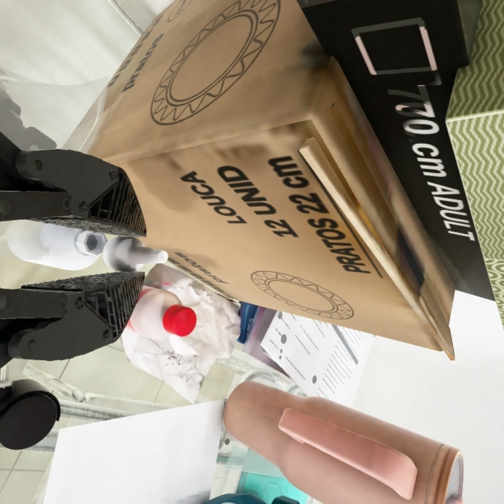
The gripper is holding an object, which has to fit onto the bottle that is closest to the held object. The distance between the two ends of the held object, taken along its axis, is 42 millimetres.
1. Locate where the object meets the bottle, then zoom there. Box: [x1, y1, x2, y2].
[50, 190, 190, 330]
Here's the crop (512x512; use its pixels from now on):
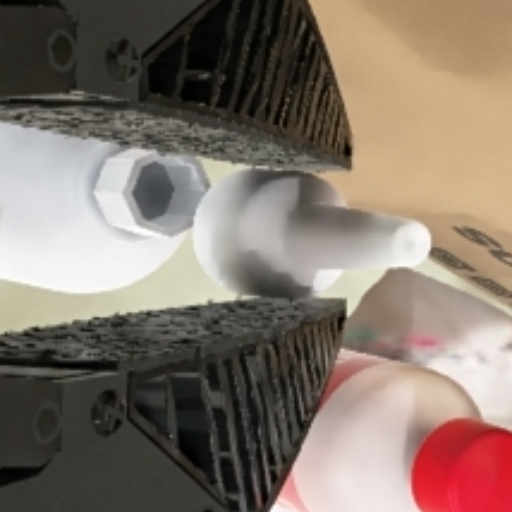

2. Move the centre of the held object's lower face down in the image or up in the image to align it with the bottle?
up

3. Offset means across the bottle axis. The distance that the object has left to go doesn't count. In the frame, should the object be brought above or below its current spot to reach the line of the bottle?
Above

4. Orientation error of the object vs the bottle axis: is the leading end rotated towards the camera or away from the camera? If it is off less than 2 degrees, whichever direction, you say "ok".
ok

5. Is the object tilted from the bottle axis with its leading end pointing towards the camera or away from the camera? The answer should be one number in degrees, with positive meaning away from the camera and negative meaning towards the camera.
-1

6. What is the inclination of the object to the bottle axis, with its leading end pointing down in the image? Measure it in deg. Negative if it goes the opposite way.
1

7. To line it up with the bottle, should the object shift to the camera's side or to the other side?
the camera's side

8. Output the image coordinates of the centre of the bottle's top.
(169, 192)

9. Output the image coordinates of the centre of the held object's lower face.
(251, 232)

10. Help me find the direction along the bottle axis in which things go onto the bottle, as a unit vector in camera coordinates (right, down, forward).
[-0.74, -0.05, 0.67]

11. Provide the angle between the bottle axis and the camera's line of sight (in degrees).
24

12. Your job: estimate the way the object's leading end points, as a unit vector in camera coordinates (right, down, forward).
[-0.76, -0.03, 0.65]

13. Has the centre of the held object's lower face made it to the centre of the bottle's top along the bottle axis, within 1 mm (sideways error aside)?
no

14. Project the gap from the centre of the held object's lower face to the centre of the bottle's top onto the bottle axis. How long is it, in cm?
2.20 cm

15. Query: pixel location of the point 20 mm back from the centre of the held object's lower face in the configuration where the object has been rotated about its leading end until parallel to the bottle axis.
(319, 239)

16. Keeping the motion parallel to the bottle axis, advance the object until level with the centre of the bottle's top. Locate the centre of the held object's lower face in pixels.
(186, 224)

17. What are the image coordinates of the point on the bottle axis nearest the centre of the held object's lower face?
(233, 197)
